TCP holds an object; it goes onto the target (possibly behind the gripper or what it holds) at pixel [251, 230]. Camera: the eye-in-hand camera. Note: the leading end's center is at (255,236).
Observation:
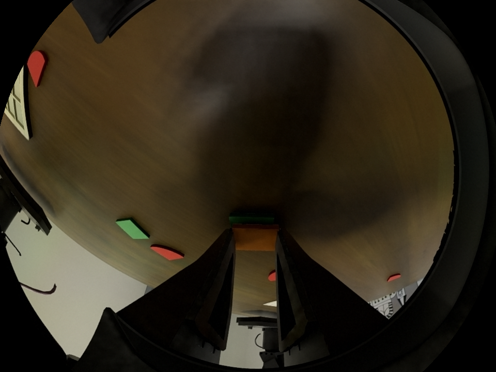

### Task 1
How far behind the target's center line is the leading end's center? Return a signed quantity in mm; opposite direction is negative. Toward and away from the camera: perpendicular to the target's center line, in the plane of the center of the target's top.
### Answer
1
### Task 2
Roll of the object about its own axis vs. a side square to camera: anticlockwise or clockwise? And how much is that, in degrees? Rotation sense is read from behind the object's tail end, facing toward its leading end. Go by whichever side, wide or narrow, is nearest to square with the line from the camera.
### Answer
Anticlockwise, 1°
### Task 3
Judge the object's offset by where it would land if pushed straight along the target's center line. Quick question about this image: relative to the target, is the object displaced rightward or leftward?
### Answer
It's displaced rightward.
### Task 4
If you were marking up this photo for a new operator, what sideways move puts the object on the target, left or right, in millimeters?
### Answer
Left, 2 mm
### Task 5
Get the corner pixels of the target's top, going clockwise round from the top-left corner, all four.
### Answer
(228,216), (274,218), (271,241), (233,240)
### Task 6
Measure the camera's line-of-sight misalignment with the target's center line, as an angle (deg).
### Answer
56°
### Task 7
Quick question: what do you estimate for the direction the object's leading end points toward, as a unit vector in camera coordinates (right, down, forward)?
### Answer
[0.06, -0.67, 0.74]
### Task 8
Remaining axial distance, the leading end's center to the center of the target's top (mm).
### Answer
3 mm
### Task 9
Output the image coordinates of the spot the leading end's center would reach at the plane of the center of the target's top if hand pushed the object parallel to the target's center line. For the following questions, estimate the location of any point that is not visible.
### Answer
(255,231)
